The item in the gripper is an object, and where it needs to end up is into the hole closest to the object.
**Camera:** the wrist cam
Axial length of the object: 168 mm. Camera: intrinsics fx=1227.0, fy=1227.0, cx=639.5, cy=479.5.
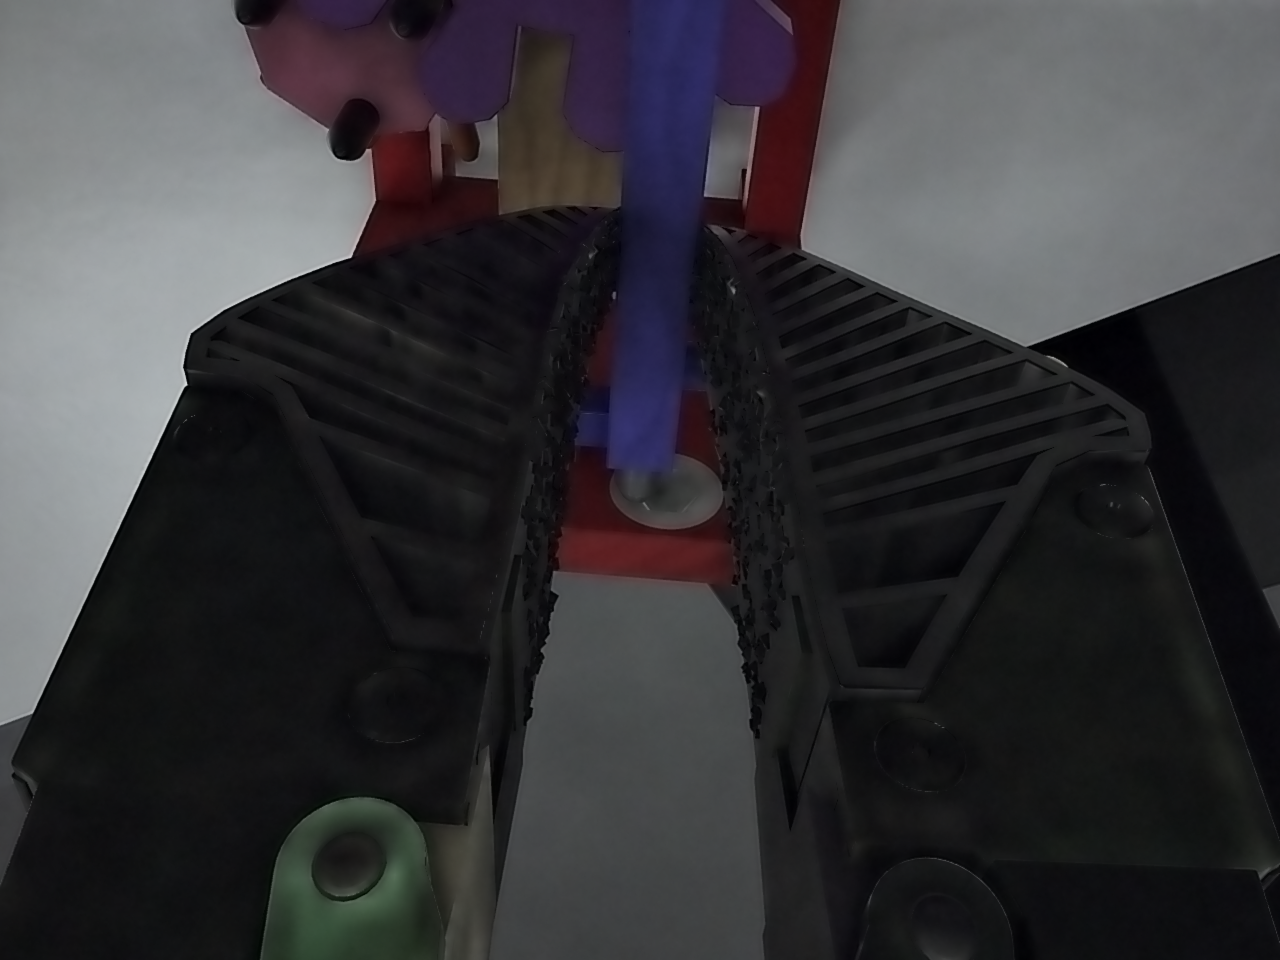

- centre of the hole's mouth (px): (666,491)
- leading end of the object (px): (636,492)
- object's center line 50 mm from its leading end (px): (665,147)
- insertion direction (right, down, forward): [-0.06, 0.74, 0.67]
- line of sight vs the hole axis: 48 degrees
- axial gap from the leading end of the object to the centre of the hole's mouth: 3.3 mm
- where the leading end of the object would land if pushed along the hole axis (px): (635,511)

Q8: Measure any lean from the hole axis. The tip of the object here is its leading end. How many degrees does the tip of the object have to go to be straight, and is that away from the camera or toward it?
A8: 5°, toward the camera

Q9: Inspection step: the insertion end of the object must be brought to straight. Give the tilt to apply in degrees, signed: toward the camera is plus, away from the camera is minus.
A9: 5°

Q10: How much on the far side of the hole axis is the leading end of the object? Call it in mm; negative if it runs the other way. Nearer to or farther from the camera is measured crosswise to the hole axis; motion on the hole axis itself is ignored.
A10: -4.4

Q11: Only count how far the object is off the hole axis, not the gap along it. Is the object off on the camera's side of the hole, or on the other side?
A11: the camera's side
